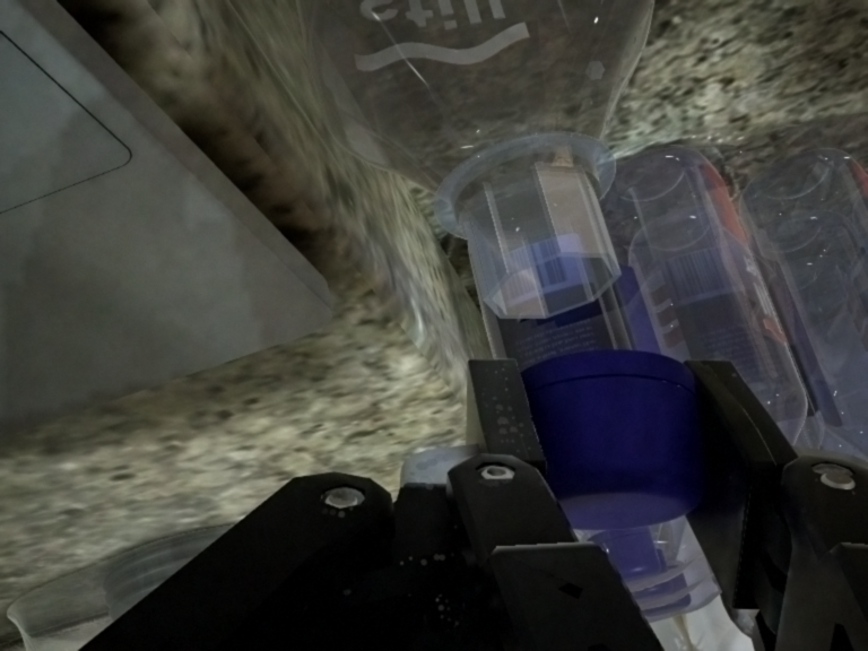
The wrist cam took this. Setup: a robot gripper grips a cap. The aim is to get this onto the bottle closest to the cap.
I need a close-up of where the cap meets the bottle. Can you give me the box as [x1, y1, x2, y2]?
[460, 180, 850, 570]
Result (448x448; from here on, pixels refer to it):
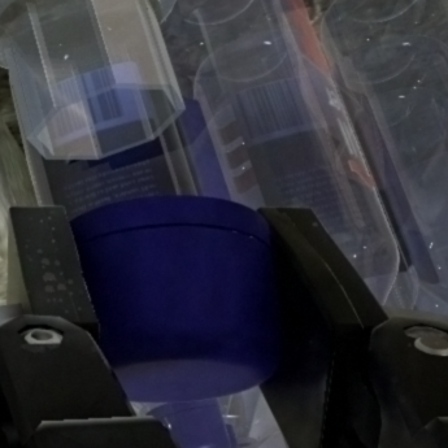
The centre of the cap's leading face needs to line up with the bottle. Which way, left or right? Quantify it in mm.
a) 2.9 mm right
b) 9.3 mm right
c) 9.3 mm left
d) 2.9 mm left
d
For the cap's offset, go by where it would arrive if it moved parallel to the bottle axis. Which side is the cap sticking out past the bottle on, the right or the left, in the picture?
right
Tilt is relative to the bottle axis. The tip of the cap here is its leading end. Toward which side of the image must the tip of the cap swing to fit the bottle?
Left
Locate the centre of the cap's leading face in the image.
[161, 236]
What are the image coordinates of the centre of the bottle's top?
[106, 123]
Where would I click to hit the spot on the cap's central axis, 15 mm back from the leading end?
[169, 341]
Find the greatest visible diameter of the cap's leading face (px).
214
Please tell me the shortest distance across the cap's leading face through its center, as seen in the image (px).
77
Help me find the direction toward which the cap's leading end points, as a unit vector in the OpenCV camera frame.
[-0.01, -0.91, 0.42]
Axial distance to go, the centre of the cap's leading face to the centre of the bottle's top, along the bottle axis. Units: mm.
19.1 mm
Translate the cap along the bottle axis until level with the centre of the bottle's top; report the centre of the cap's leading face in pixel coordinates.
[125, 117]
